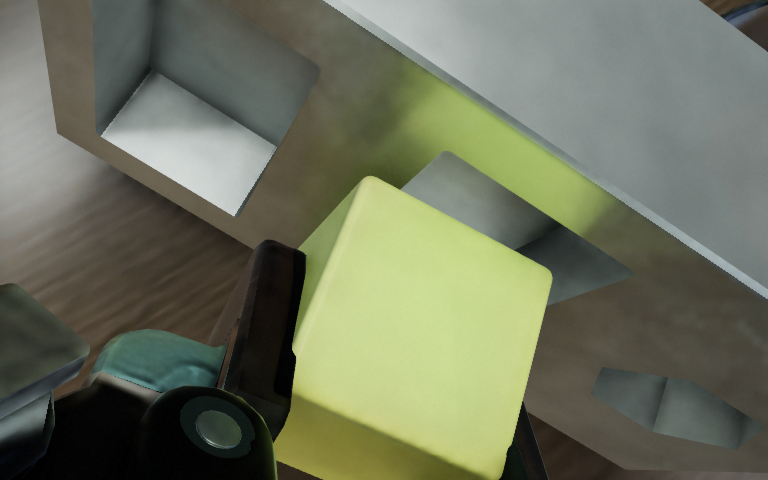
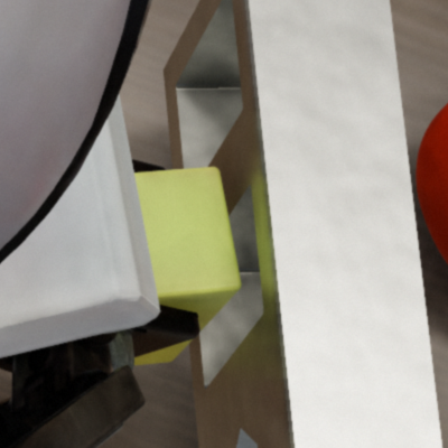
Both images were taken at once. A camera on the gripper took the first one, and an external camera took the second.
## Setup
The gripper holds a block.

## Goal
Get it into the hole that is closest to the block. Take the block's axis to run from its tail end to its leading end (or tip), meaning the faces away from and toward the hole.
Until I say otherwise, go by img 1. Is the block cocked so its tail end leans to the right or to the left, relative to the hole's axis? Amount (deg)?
6° right
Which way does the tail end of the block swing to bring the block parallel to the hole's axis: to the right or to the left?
Left
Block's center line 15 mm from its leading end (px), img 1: [349, 361]
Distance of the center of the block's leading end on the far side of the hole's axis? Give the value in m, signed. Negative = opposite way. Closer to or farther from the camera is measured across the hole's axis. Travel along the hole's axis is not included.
0.003
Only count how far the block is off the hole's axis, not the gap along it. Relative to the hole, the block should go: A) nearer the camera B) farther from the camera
A
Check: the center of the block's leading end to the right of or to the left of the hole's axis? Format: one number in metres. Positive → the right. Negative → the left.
-0.009
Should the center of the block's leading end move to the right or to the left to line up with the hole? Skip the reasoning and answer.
Right
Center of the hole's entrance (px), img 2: [227, 290]
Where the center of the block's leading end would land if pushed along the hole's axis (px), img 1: [393, 253]
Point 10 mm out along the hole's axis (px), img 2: [185, 291]
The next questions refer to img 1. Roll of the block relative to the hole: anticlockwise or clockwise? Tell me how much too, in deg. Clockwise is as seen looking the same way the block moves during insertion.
1° clockwise
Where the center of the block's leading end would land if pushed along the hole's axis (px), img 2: [218, 266]
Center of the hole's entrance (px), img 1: [444, 269]
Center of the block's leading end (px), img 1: [380, 279]
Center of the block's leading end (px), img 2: [196, 267]
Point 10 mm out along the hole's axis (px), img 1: [420, 321]
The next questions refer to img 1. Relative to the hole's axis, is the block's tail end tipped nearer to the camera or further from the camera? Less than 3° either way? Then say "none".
none
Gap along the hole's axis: 0.005 m
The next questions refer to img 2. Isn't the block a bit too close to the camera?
No
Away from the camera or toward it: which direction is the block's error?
Away from the camera.
